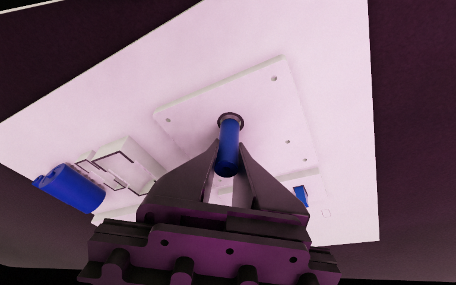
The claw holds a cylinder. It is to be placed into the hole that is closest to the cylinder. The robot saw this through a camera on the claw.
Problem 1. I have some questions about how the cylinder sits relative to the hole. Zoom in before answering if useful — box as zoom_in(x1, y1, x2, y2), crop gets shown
zoom_in(200, 100, 300, 200)
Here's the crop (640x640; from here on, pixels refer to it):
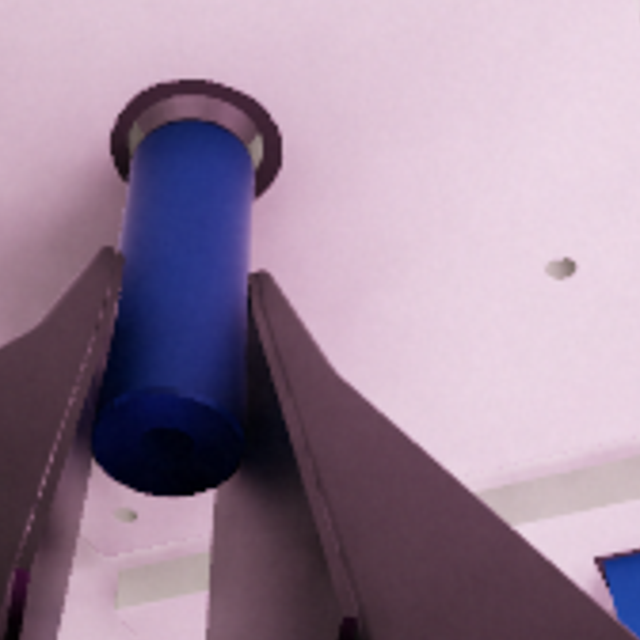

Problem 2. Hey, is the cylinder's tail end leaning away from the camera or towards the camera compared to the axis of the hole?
Towards

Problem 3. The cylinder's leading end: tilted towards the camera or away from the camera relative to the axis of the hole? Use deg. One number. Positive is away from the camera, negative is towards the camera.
6

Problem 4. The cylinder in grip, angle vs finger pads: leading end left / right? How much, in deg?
0°

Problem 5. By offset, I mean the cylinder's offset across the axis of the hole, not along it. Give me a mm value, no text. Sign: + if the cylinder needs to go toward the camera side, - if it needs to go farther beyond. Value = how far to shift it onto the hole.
1.8

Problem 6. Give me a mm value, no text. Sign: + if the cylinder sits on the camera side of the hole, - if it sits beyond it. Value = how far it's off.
-1.8

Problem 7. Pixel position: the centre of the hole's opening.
(195,149)

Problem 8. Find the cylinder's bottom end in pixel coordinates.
(192,168)

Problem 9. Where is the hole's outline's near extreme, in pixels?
(200,95)

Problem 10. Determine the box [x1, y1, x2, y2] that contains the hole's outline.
[127, 95, 263, 199]

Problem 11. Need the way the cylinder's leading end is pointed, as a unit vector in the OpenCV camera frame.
[0.06, -0.62, 0.78]

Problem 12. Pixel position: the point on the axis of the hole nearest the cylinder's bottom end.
(194,157)

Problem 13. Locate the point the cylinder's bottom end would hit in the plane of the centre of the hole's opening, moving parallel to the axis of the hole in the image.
(193,159)
